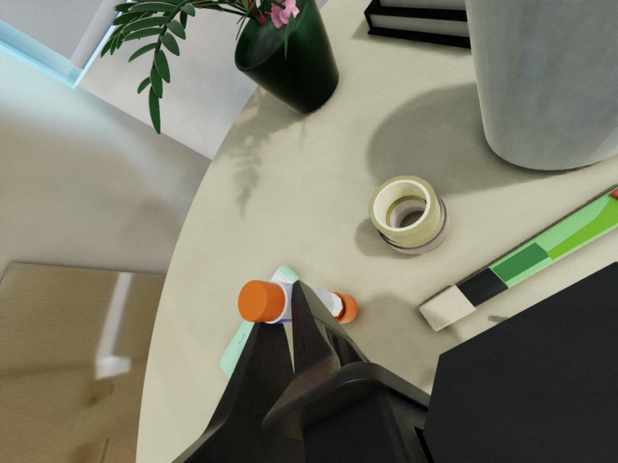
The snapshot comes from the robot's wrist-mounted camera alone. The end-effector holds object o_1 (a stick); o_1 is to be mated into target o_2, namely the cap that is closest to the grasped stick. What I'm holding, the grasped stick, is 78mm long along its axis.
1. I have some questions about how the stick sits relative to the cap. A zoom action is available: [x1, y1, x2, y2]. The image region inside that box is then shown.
[280, 250, 380, 350]
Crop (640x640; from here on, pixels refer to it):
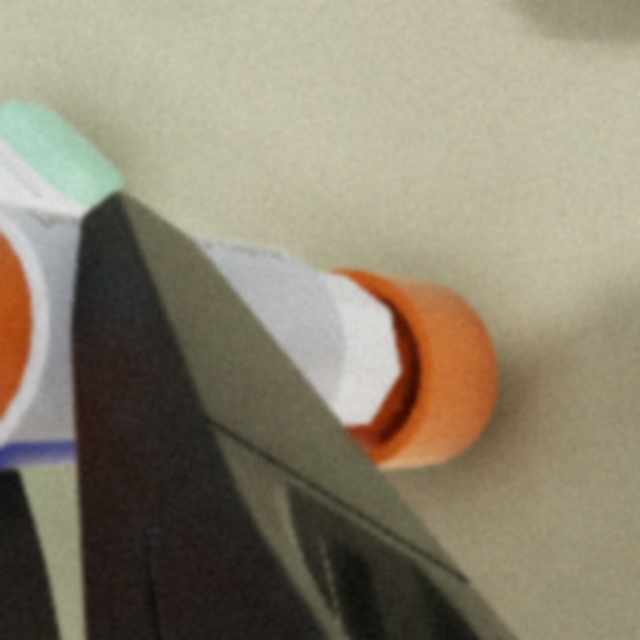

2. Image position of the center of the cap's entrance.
(345, 368)

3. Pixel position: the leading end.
(331, 353)

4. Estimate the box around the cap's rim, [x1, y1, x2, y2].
[275, 284, 420, 454]

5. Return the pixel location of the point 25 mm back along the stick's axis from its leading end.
(212, 346)

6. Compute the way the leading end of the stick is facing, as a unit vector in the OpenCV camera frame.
[0.54, 0.27, 0.80]

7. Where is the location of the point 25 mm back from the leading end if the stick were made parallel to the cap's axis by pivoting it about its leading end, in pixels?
(209, 346)

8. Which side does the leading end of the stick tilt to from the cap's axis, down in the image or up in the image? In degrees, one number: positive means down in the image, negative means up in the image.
0

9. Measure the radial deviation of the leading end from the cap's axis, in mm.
1.6 mm
